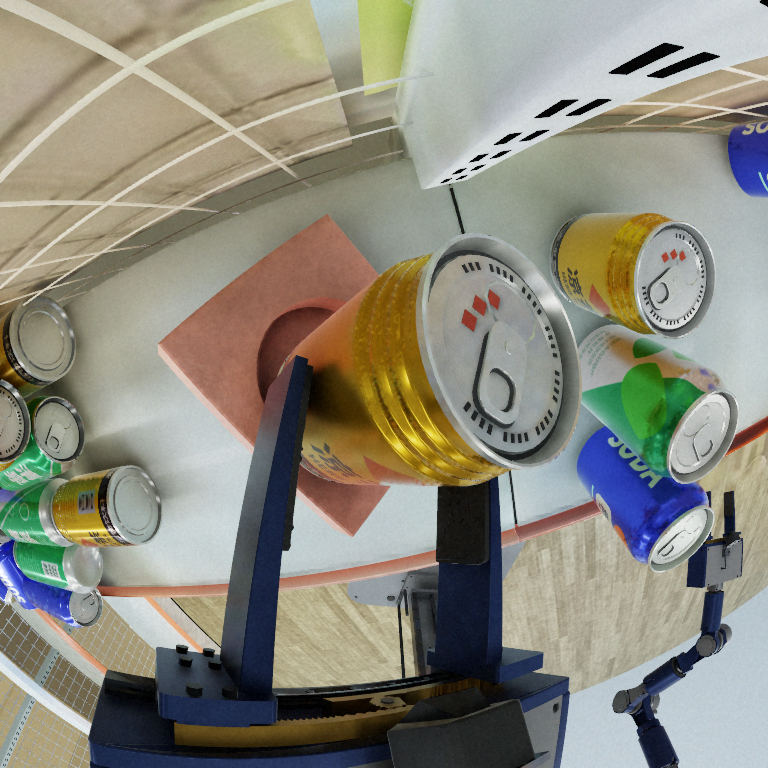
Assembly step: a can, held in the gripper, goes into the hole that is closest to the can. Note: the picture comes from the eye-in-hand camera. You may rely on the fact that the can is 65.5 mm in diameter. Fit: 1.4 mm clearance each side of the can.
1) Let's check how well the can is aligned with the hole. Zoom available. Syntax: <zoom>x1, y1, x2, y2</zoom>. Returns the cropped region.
<zoom>120, 100, 580, 560</zoom>
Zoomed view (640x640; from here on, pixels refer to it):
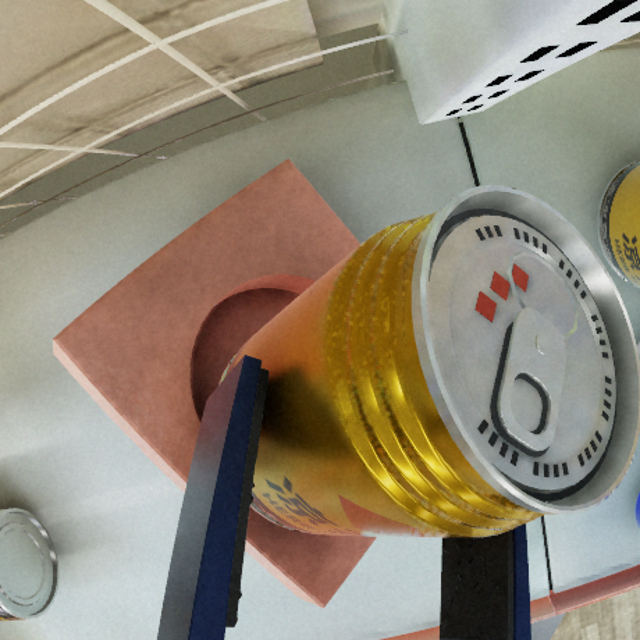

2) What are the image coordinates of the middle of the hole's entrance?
(296, 378)

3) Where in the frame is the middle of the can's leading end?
(315, 425)

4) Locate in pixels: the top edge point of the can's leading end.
(284, 324)

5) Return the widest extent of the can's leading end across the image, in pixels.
212

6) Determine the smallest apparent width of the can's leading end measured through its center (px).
187

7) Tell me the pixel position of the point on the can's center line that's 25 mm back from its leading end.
(358, 410)

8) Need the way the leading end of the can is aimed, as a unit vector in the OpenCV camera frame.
[-0.53, 0.21, 0.82]

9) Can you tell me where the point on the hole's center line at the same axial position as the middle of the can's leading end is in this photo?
(303, 376)

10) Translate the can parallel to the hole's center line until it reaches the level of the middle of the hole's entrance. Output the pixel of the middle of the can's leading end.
(308, 426)

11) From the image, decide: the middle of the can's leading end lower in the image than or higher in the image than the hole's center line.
lower

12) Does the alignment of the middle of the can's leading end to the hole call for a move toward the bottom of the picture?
no

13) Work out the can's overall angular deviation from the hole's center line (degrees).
4
